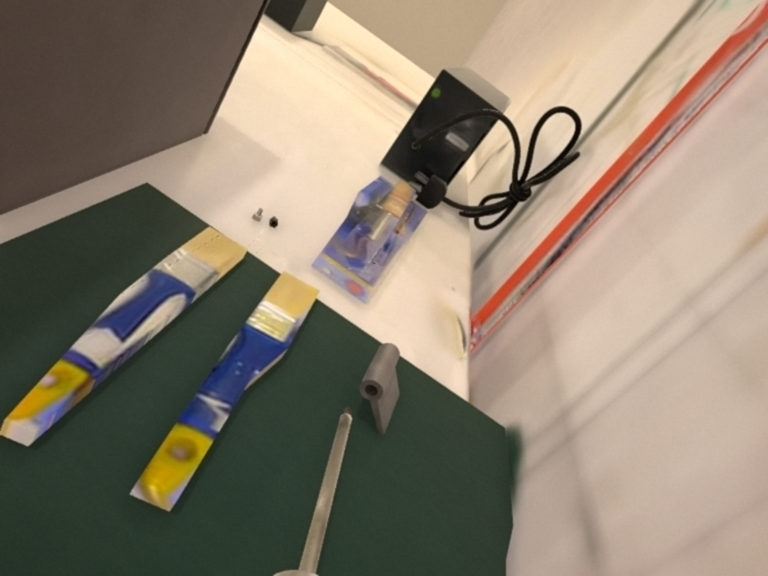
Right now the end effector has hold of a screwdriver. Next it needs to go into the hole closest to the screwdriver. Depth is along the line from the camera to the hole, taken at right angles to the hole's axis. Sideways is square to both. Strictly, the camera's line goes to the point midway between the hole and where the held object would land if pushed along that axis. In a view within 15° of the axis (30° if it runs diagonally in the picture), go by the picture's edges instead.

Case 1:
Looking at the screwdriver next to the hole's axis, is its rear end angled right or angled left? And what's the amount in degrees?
8° right
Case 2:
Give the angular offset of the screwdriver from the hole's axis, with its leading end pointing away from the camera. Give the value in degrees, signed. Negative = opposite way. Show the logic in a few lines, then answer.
If it were straight, the screwdriver would be seen about 40° from end-on
It's seen about 33° from end-on
Its rear end leans 40 - 33 = 7° toward the camera, so its leading end points away from the camera
Answer: 7
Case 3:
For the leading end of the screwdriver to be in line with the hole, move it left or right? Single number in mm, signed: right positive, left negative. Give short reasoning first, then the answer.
Leading end at [348, 408], hole at [371, 390]
Gap along the axis ≈ 17.6 mm
Pushed straight in, it lands at [357, 390]
Its miss has a component of 12.1 px left
Scale that way ≈ 1.76 px/mm
Offset = 12.1 / 1.76 = 6.9 mm
Answer: 6.9
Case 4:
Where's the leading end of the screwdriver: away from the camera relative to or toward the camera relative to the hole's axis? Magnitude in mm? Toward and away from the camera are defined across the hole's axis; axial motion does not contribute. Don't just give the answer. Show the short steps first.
Leading end at [348, 408], hole at [371, 390]
Gap along the axis ≈ 17.6 mm
Pushed straight in, it lands at [357, 390]
Its miss has a component of 5.8 px away from the camera
Scale that way ≈ 1.42 px/mm
Offset = 5.8 / 1.42 = 4.1 mm
Answer: 4.1 mm away
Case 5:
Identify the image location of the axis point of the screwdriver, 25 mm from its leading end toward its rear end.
[342, 435]
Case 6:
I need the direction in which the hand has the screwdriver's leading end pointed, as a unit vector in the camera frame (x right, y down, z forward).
[0.06, -0.33, 0.94]
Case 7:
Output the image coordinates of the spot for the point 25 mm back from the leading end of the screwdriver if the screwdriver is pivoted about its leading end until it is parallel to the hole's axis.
[333, 437]
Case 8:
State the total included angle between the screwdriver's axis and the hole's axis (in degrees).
11
